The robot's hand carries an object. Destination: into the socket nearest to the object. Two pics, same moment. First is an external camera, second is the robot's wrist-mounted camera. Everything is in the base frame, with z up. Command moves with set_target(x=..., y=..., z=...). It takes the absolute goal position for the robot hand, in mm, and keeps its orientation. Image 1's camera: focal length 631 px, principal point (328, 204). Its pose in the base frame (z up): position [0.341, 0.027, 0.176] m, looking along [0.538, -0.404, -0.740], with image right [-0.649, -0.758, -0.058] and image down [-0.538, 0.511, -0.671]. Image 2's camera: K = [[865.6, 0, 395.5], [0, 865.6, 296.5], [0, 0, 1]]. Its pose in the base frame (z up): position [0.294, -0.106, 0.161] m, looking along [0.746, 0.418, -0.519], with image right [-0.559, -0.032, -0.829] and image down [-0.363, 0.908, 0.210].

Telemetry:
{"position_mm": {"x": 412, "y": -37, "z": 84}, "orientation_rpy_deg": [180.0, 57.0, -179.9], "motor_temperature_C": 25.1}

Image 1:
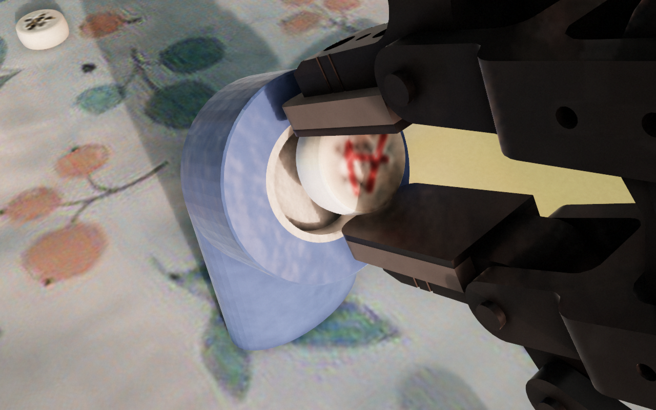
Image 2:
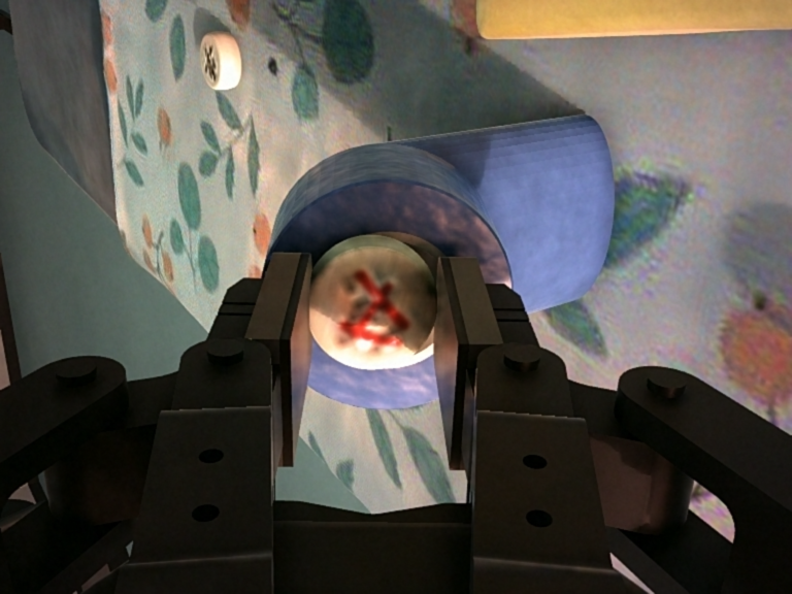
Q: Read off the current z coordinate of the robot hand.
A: 84
